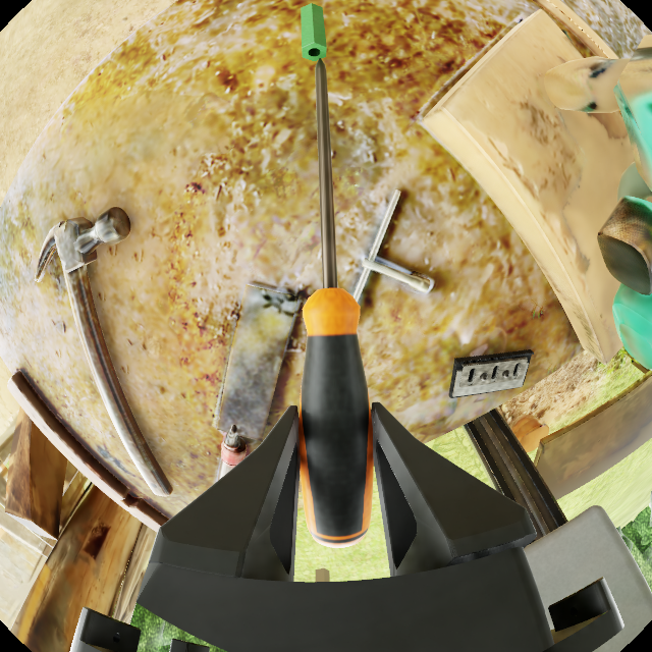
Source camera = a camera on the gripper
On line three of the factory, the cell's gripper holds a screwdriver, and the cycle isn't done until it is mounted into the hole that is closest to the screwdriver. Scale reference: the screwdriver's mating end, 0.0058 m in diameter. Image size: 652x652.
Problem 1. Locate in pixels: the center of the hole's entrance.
(314, 52)

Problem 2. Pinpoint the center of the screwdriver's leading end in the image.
(320, 58)

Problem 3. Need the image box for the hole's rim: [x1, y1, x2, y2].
[308, 48, 320, 56]

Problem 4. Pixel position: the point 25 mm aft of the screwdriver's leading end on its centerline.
(321, 88)

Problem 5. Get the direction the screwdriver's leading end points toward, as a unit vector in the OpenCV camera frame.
[-0.04, -1.00, -0.01]

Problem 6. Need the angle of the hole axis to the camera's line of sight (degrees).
39

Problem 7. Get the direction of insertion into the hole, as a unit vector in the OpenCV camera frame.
[-0.05, -1.00, -0.01]

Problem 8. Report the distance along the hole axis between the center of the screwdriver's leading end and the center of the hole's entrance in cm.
0.13 cm

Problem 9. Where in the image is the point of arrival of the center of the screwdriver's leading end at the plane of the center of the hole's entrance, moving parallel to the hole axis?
(319, 57)

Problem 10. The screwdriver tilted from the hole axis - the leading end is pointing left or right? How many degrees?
1° right

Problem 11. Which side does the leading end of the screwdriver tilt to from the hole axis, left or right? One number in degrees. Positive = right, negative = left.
1

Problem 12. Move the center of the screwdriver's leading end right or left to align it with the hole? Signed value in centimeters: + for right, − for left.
-0.28

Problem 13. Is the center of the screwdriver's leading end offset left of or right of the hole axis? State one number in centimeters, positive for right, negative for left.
0.28

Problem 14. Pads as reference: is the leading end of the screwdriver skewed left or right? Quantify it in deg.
0°

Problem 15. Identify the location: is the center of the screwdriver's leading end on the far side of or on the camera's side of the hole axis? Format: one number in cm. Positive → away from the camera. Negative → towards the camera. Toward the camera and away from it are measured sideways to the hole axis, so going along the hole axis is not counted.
0.40

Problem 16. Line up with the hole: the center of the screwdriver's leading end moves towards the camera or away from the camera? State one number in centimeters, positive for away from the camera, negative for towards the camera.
-0.40

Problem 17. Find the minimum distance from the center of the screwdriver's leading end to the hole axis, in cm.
0.49
